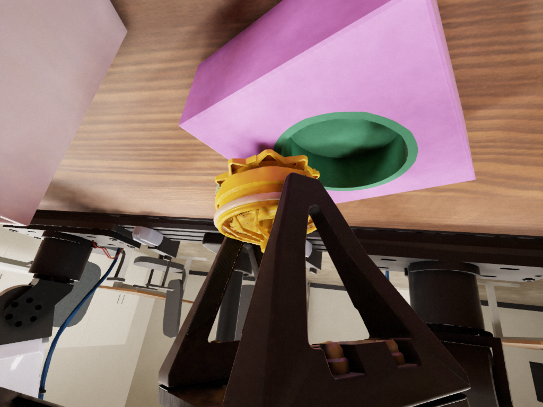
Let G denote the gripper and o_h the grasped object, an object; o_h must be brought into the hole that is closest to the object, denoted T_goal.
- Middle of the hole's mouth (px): [340, 159]
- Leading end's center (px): [267, 178]
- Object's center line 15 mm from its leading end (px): [269, 206]
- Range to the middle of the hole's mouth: 13.1 cm
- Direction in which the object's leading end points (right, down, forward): [-0.07, -0.91, 0.41]
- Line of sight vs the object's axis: 60.7 degrees
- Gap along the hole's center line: 8 mm
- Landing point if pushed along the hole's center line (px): [269, 165]
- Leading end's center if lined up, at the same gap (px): [340, 174]

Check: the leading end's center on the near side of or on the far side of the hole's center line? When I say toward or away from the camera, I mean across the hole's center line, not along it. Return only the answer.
Far side

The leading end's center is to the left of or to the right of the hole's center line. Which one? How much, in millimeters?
Left, 34 mm

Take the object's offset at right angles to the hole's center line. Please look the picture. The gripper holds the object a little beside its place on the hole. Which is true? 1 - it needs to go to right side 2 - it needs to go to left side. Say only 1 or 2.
1

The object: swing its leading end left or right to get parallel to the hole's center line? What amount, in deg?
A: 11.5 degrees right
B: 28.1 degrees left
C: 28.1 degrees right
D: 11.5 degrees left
A
